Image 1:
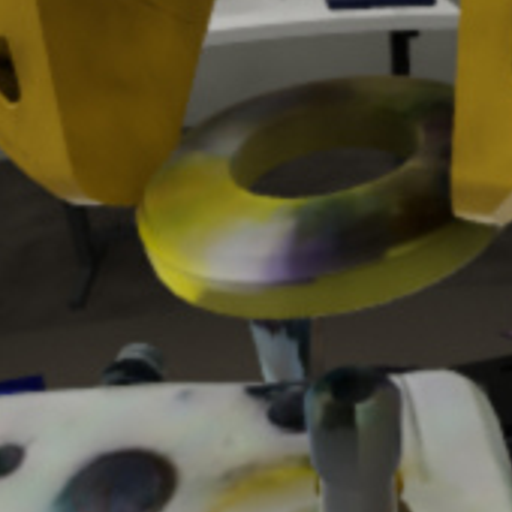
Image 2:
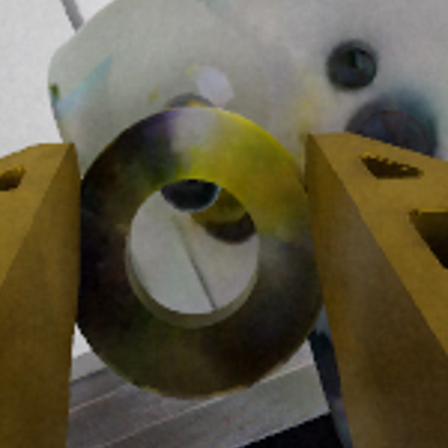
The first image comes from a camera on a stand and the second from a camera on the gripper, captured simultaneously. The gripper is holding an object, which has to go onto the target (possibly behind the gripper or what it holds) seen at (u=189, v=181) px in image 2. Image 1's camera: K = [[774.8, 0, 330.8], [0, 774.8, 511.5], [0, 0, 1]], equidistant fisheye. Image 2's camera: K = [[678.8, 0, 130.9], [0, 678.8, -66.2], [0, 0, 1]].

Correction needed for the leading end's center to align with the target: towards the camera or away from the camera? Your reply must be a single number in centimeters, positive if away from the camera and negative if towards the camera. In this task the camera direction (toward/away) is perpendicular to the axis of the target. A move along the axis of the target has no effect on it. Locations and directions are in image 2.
0.02

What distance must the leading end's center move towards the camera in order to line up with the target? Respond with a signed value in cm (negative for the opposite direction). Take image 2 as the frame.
-0.02

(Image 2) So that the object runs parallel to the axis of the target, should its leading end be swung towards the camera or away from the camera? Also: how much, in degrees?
Towards, 11°

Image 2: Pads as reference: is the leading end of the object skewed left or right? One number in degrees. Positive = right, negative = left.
0
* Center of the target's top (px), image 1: (351, 389)
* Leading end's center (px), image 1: (335, 196)
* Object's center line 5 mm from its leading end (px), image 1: (328, 152)
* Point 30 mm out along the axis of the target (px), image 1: (334, 132)
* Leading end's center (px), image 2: (190, 241)
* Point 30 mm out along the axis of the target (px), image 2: (187, 264)
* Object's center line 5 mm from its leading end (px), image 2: (190, 250)
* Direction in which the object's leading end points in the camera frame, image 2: [0.09, 0.19, 0.98]
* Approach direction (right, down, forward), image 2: [0.09, 0.00, 1.00]
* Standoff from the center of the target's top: 2.35 cm
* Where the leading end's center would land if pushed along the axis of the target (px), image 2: (191, 180)
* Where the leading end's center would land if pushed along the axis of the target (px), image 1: (348, 389)
